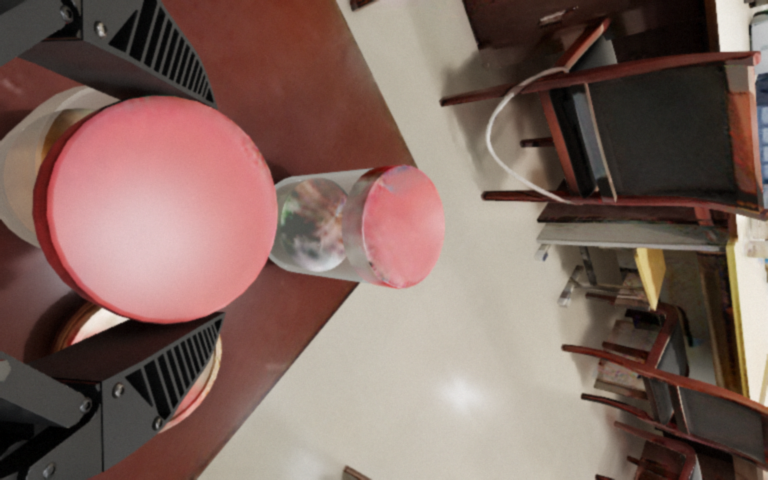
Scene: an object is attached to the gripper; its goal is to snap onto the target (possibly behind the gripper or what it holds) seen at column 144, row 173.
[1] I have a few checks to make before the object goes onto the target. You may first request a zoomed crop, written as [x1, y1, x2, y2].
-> [0, 0, 450, 450]
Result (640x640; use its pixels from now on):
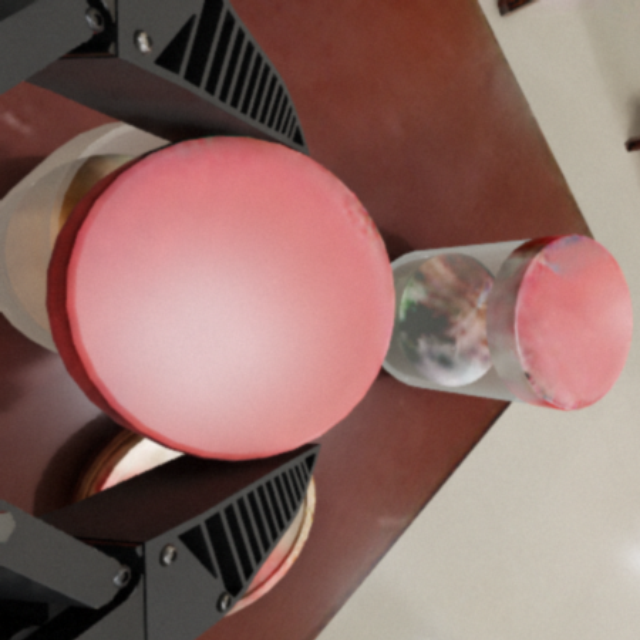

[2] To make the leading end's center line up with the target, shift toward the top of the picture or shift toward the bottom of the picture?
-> up

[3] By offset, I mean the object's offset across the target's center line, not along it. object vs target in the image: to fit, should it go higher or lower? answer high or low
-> high

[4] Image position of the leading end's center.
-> (231, 300)

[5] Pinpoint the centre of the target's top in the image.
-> (205, 246)

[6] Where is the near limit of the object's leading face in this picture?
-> (48, 323)

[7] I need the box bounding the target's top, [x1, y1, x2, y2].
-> [50, 115, 323, 371]

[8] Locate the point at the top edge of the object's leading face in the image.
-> (206, 144)

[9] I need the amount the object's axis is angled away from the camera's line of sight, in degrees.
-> 21

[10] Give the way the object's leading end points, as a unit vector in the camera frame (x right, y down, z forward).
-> [-0.72, -0.05, 0.69]

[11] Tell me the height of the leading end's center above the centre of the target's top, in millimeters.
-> 16.0

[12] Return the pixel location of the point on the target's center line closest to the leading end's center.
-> (228, 241)

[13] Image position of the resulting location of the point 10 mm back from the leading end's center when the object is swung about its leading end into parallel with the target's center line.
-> (247, 299)

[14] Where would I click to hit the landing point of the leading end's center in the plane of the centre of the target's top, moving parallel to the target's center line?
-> (208, 300)
